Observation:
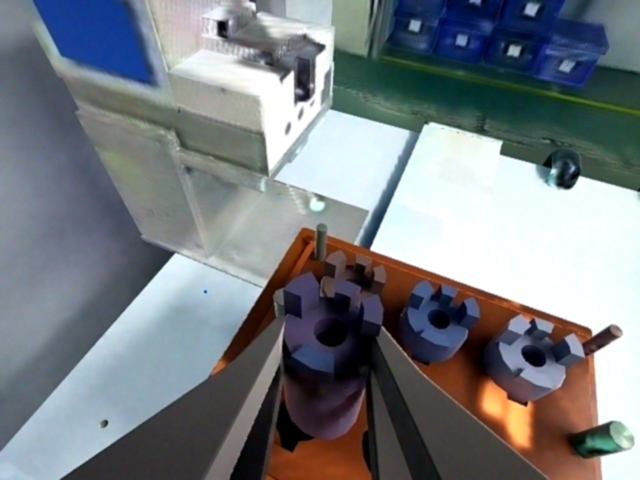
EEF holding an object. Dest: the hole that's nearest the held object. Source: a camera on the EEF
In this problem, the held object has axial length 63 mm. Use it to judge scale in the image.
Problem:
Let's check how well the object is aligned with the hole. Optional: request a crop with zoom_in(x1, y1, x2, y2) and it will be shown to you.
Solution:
zoom_in(170, 210, 440, 480)
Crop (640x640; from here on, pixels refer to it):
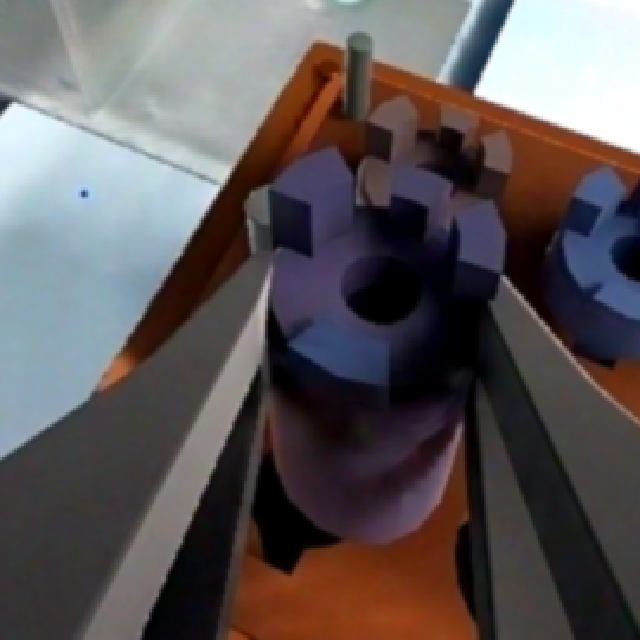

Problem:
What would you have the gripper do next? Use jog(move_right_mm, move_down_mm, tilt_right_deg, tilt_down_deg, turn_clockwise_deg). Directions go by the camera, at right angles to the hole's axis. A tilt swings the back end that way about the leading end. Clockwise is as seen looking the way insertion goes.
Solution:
jog(-8.7, -0.4, 1, 7, 0)

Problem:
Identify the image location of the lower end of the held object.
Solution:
[362, 453]

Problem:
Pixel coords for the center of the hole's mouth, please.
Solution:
[311, 466]

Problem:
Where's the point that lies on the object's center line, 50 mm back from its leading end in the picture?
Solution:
[374, 291]

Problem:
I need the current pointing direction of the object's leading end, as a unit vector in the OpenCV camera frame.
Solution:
[-0.02, 0.72, 0.69]

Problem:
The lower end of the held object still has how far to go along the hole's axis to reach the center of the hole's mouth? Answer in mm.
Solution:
Hard to tell from nearly end-on: probably 0 to 14 mm. A side view would help.

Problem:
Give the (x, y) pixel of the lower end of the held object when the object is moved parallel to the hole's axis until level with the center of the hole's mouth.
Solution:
[360, 469]
